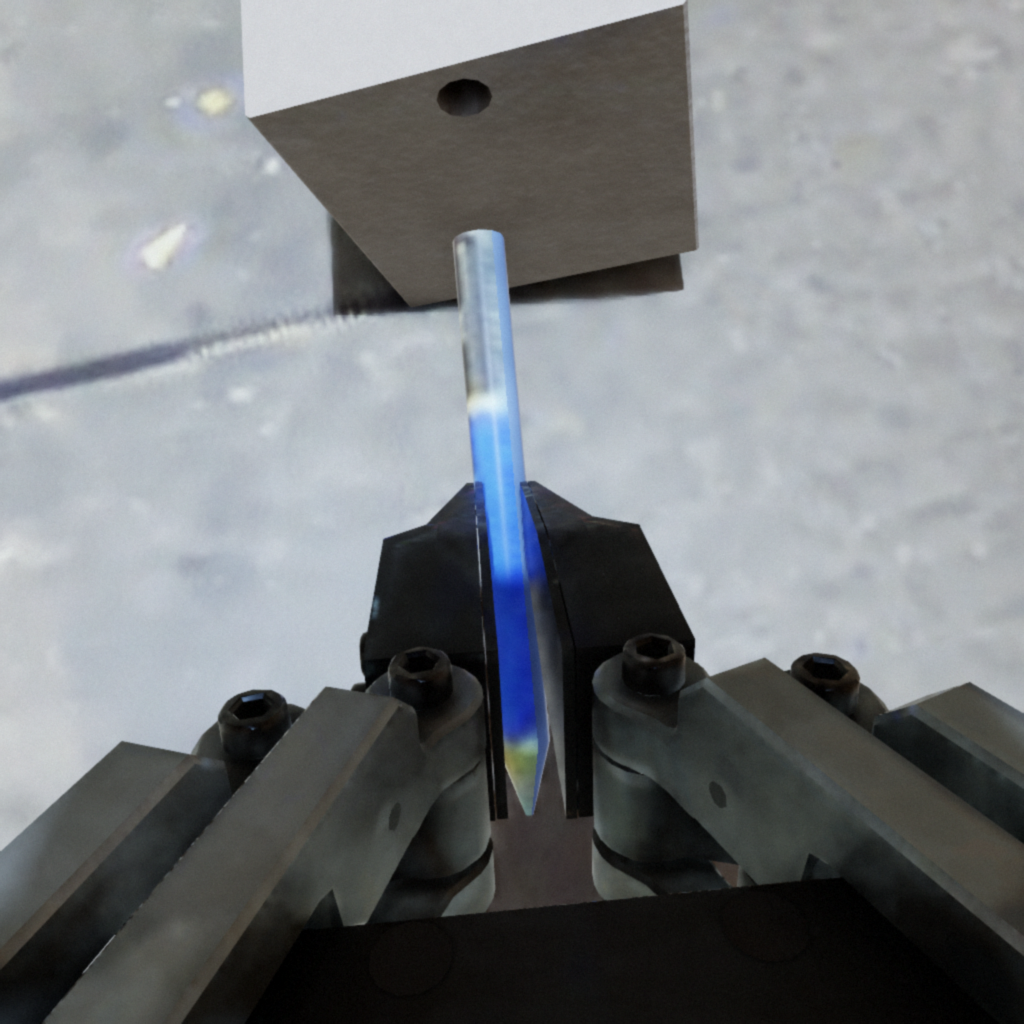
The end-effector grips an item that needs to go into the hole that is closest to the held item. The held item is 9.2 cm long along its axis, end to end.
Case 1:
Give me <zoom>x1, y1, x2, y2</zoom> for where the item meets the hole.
<zoom>280, 0, 800, 520</zoom>
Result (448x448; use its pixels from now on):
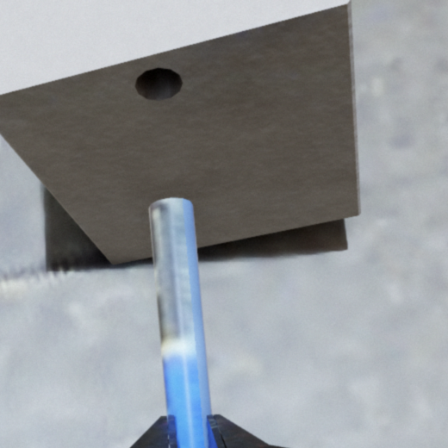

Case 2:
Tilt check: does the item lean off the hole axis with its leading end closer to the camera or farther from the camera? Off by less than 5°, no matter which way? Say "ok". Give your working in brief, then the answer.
Leading end at (170, 206)
30 mm back along its center line: (184, 363)
If it were straight, that would be at (185, 358)
The difference has a component of 6.7 px farther from the camera
At about 1.68 px/mm, that's 6.7 / 1.68 = 4.0 mm
Its back end leans asin(4.0 / 30) = 8° that way, so its leading end points closer to the camera
Answer: closer

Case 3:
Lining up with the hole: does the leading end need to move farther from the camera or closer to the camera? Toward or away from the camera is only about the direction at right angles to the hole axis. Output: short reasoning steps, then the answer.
Leading end at (170, 206), hole at (158, 84)
Gap along the axis ≈ 24.8 mm
Pushed straight in, it lands at (159, 90)
Its miss has a component of 6.2 px farther from the camera
Scale that way ≈ 3.49 px/mm
Offset = 6.2 / 3.49 = 1.8 mm
Answer: closer

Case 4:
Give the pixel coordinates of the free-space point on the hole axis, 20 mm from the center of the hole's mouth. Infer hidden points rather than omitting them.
(167, 178)

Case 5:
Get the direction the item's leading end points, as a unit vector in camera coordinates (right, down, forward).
[-0.09, -0.99, 0.07]

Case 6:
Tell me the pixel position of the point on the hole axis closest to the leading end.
(170, 201)
